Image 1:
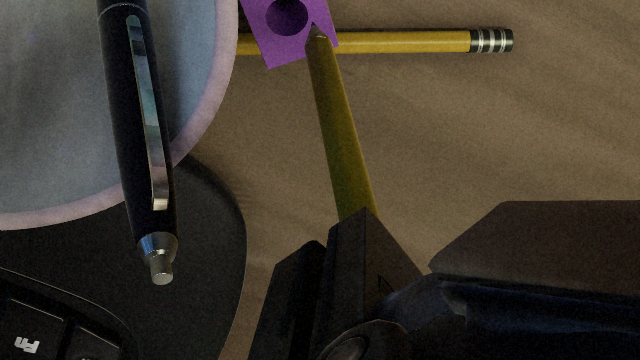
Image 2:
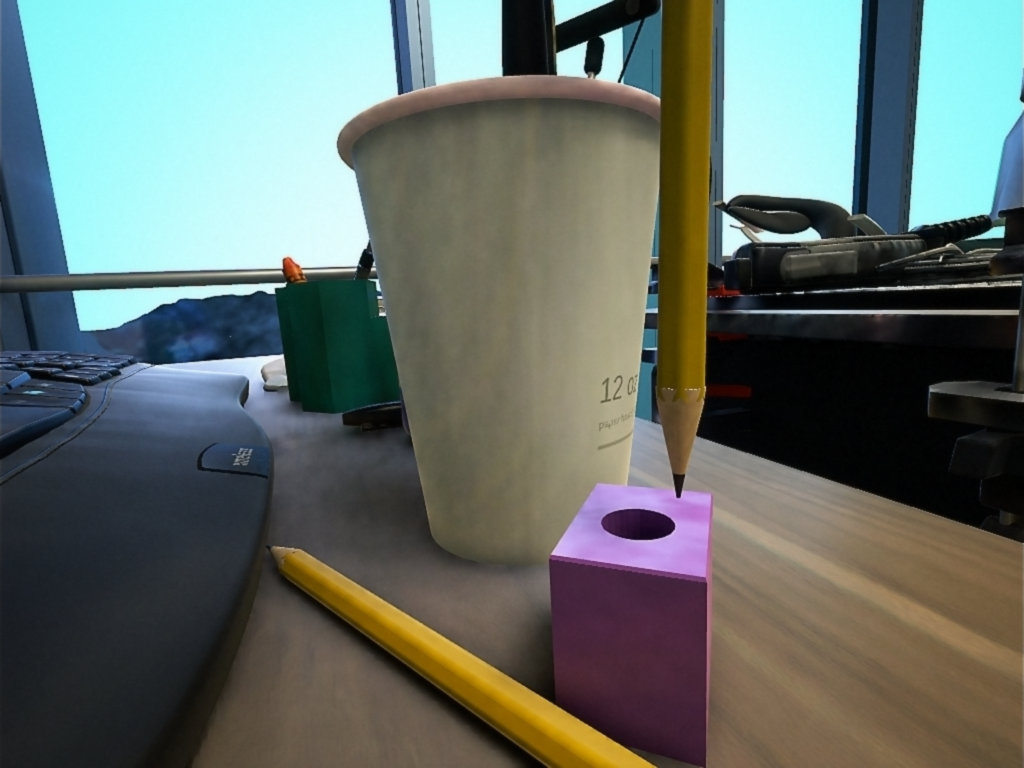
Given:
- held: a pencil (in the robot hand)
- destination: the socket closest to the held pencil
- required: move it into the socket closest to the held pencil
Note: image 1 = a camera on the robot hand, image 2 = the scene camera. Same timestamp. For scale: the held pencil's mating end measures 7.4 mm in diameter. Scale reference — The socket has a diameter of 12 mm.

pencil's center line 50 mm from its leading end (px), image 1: (334, 112)
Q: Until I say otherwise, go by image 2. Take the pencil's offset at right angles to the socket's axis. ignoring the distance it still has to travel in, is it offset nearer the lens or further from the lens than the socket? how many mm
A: nearer the lens, 2.1 mm
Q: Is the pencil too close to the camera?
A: Yes.
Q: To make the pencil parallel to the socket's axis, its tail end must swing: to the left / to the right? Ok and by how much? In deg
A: left, 1 degree
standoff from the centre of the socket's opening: 5.7 mm
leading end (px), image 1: (312, 22)
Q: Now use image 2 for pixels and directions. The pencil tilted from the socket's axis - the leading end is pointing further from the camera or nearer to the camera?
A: nearer
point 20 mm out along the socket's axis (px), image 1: (292, 52)
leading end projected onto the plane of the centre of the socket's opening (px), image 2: (678, 531)
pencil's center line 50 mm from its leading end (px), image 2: (684, 167)
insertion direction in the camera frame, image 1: [-0.11, -0.62, 0.77]
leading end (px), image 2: (678, 497)
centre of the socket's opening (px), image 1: (287, 16)
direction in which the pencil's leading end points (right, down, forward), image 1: [-0.10, -0.57, 0.82]
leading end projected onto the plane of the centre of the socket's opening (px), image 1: (310, 13)
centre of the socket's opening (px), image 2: (637, 523)
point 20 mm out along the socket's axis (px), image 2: (635, 405)
